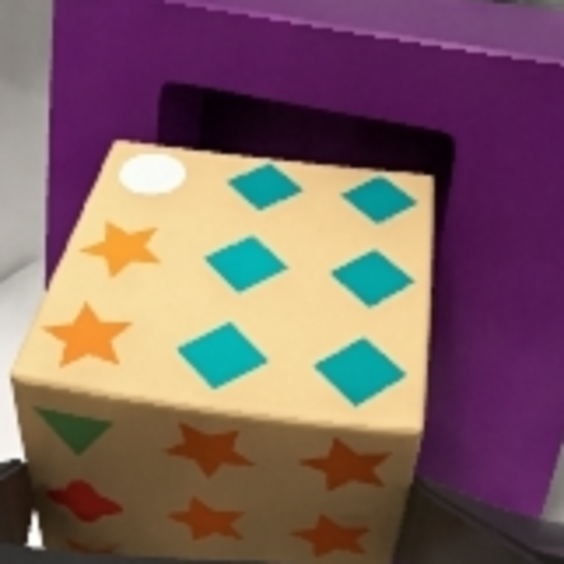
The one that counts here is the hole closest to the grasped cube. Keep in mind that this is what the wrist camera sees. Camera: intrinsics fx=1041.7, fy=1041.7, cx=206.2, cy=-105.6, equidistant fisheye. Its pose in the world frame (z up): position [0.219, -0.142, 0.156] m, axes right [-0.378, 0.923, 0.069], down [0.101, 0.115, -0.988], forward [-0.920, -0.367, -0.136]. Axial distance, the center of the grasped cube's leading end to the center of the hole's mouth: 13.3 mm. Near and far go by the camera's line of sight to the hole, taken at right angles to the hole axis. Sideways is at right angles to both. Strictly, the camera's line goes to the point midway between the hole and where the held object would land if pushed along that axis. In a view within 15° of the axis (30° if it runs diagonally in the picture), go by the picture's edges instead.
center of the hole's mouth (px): (288, 245)
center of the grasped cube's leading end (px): (266, 270)
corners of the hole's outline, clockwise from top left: (160, 77), (459, 133), (412, 402), (144, 333)
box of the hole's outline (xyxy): [144, 77, 459, 402]
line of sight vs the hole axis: 31°
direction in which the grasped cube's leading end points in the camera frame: [0.19, -0.38, 0.90]
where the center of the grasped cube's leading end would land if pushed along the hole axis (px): (288, 243)
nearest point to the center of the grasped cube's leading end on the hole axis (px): (266, 273)
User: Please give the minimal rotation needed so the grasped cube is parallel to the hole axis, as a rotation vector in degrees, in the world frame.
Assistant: [0, -16, -12]
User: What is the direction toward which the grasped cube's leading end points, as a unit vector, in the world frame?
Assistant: [-0.94, -0.20, 0.27]
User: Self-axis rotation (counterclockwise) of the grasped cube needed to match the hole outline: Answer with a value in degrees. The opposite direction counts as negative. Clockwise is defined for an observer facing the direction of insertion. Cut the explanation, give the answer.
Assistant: 1
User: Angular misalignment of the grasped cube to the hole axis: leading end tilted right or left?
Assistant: left
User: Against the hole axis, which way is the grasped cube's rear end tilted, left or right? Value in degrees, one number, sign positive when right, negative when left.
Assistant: 18
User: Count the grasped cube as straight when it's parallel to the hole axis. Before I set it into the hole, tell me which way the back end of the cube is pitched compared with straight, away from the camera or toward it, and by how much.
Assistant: Away from the camera by 9°
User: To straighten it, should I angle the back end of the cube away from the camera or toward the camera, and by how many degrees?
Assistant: Toward the camera, 9 degrees
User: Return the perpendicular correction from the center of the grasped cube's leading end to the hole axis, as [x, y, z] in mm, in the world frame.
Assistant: [0.0, 0.1, -0.6]
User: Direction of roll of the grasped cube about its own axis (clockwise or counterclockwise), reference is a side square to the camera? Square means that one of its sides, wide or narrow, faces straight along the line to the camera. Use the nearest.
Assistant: counterclockwise
